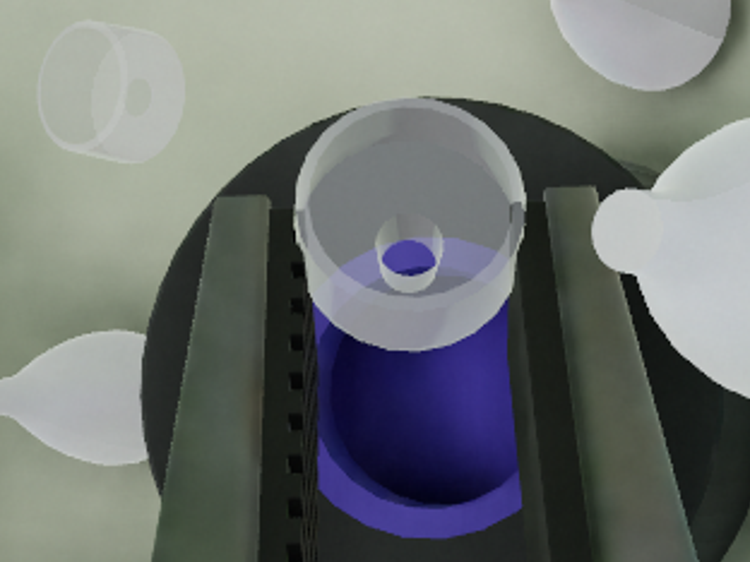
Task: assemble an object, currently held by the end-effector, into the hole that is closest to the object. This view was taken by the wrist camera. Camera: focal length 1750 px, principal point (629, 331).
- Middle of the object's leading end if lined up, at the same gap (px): (406, 382)
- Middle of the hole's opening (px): (430, 387)
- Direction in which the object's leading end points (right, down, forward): [-0.13, 0.29, 0.95]

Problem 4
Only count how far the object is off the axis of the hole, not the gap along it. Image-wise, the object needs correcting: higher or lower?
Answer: Lower

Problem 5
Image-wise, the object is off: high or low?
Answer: High

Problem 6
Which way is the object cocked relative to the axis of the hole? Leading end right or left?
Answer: Left

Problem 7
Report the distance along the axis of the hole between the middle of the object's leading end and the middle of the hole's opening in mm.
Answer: Can't tell exactly from nearly end-on: roughly 2 to 21 mm. A look from the side would help.
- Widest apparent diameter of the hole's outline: 244 px
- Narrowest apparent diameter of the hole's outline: 240 px
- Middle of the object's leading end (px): (408, 266)
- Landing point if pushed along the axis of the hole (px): (432, 280)
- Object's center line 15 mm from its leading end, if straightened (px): (380, 249)
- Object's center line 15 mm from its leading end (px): (411, 209)
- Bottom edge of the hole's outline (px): (429, 509)

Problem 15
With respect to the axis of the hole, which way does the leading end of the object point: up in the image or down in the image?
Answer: Down
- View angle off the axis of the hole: 8.5°
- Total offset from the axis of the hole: 10.8 mm
